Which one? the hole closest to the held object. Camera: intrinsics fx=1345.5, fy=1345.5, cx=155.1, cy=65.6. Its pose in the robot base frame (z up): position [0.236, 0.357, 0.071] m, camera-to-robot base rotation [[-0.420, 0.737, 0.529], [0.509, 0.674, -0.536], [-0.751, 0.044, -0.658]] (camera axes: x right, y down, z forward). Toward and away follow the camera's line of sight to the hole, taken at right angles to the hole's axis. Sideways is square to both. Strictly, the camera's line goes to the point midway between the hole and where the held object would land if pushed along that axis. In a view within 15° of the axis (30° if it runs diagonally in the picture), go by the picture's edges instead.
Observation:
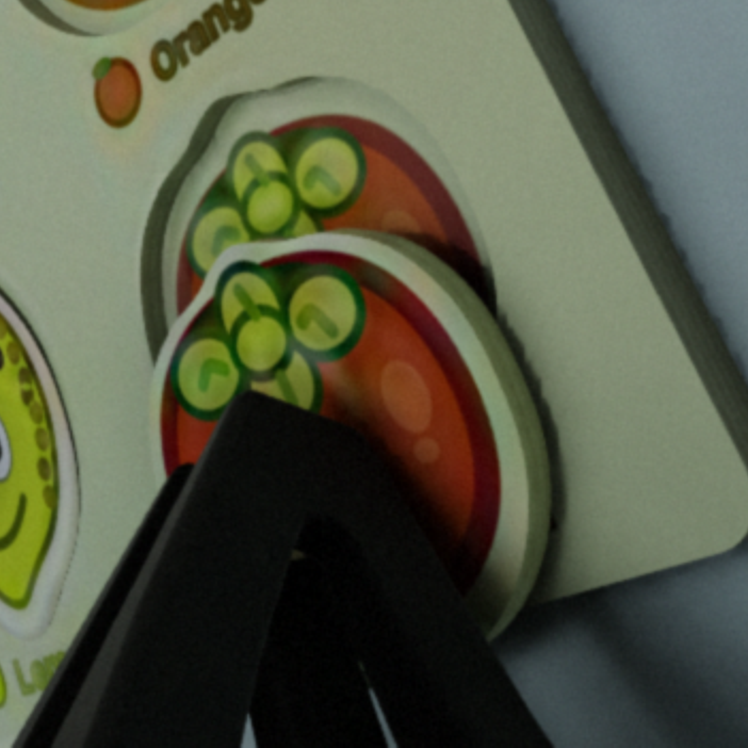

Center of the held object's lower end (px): (333, 449)
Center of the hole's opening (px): (297, 302)
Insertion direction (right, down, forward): [0.75, -0.04, 0.66]
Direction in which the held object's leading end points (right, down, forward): [0.74, -0.05, 0.67]
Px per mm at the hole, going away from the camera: 6.4
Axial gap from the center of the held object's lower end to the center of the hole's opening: 2 mm
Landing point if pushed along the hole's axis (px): (346, 445)
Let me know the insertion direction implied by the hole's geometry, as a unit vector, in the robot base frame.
[0.00, 0.00, -1.00]
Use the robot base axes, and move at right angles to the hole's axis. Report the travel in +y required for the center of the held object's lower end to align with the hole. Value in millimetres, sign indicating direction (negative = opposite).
-15
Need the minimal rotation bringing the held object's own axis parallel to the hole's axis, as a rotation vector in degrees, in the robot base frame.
[1, 0, 0]
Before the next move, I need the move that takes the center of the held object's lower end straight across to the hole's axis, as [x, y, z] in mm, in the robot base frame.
[-6.4, -14.8, 0.0]
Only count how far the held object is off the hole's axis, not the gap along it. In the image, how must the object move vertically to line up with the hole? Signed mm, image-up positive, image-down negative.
+16 mm
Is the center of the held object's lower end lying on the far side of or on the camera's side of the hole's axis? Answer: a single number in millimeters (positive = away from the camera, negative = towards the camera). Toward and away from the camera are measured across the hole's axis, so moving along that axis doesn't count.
-1
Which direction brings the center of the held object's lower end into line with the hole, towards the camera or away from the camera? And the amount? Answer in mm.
1 mm away
